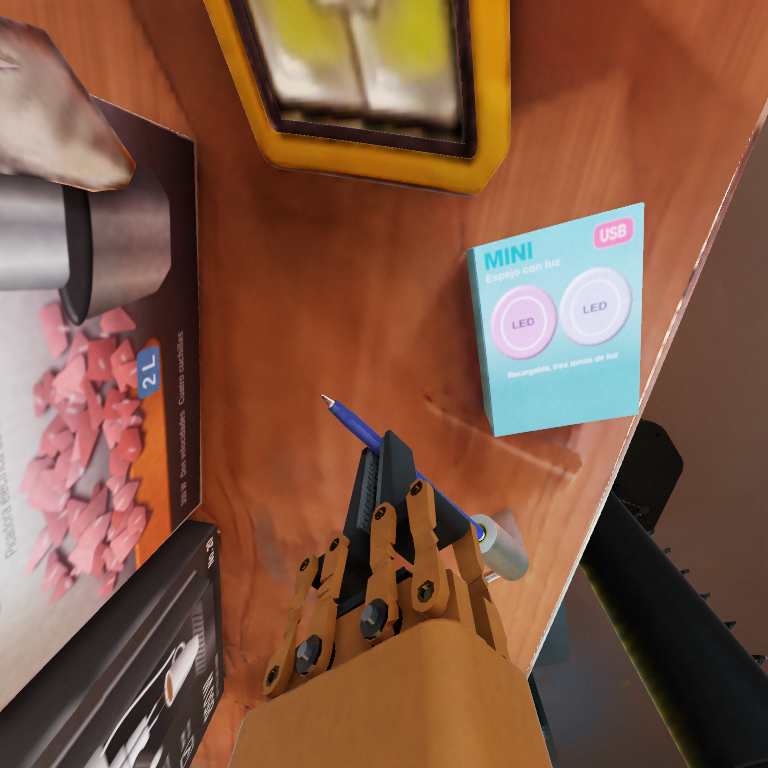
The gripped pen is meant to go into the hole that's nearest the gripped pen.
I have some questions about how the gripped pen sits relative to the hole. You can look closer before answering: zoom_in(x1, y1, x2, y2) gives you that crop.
zoom_in(430, 510, 530, 610)
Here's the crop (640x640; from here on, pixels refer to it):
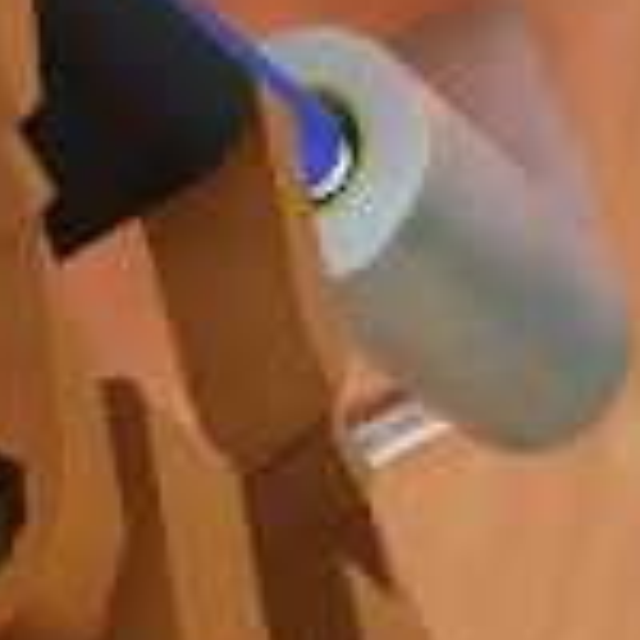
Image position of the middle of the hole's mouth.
(304, 148)
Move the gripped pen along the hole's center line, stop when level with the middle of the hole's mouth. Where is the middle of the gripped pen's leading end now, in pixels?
(339, 179)
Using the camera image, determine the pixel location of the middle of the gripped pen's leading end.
(323, 166)
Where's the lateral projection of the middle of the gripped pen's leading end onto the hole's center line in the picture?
(288, 135)
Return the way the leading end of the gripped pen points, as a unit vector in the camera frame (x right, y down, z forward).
[0.70, 0.67, 0.26]
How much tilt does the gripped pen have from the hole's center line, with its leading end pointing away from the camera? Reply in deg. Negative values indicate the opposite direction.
-14
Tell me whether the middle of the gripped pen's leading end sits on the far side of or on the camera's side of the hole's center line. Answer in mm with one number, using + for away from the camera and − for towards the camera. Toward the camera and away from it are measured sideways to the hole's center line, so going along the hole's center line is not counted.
-6
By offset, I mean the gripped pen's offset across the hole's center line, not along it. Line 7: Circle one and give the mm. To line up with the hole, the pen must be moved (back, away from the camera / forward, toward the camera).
Back, away from the camera, 6 mm
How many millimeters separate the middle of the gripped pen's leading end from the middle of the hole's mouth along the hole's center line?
3 mm
